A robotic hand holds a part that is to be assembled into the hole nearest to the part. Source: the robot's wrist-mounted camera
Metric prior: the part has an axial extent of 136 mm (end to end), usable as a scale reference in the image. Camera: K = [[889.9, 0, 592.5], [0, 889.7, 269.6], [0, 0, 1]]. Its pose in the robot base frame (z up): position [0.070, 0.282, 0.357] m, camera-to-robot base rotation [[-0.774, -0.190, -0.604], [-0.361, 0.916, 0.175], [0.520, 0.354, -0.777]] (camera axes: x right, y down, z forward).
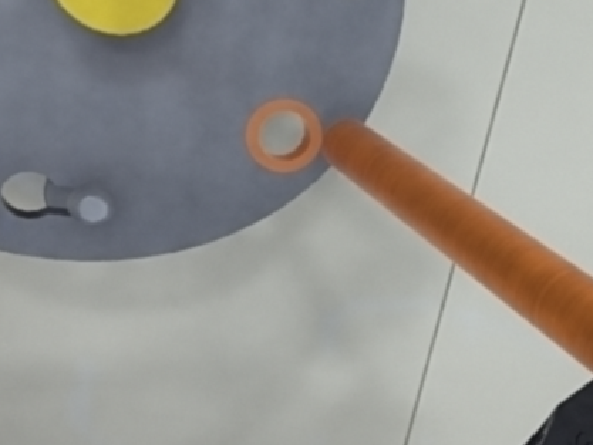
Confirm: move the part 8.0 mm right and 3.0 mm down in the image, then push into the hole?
Not yet. That move goes the wrong way. Swing the part's back end 5.3 degrees left and 3.9 degrees up in the image, pivoting on its leading end. Shift the part 8.0 mm left and 3.0 mm down in the image. Then slide it straight in.
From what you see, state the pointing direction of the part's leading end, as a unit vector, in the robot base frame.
[0.11, -0.02, -0.99]
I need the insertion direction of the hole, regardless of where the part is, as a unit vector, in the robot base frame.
[0.00, 0.00, -1.00]
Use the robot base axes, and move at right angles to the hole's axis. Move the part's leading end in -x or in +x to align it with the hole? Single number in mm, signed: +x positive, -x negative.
6.0
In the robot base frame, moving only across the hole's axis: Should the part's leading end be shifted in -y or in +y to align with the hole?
+y
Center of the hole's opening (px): (284, 136)
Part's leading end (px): (341, 139)
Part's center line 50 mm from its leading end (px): (445, 215)
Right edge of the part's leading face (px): (361, 136)
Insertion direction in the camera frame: [-0.52, -0.35, 0.78]
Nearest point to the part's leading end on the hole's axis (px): (307, 157)
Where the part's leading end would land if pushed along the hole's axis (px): (315, 119)
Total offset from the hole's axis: 8.5 mm
